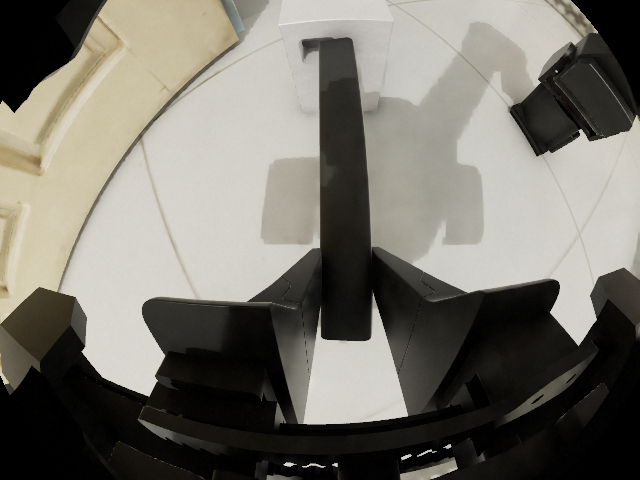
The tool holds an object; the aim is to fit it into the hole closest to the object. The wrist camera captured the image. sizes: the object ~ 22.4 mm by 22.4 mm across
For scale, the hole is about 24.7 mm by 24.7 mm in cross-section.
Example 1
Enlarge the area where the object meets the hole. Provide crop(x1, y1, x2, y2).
crop(270, 20, 400, 150)
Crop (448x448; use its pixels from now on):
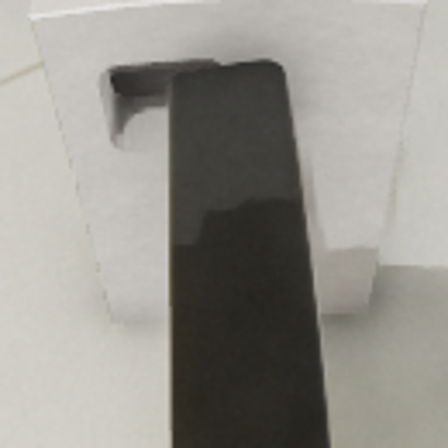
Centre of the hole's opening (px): (166, 107)
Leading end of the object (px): (233, 105)
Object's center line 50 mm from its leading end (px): (247, 287)
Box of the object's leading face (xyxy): [163, 55, 298, 151]
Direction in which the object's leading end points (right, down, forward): [-0.01, -0.99, 0.11]
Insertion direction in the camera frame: [-0.02, -0.99, 0.10]
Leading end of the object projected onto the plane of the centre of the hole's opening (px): (232, 96)
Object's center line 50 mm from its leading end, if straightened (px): (252, 289)
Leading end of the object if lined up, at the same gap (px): (166, 115)
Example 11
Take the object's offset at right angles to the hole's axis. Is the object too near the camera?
Yes
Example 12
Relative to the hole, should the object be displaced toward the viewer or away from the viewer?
Away from the viewer
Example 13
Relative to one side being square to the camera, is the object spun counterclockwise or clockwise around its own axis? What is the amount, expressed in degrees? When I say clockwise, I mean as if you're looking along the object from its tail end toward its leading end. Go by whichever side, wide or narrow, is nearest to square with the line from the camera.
Counterclockwise, 7.2°
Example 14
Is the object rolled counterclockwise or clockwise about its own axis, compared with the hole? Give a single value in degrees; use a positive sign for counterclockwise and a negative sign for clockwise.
+9.2
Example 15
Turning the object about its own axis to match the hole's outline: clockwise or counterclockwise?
Clockwise
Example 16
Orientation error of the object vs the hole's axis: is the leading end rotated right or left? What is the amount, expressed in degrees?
Right, 0.9°
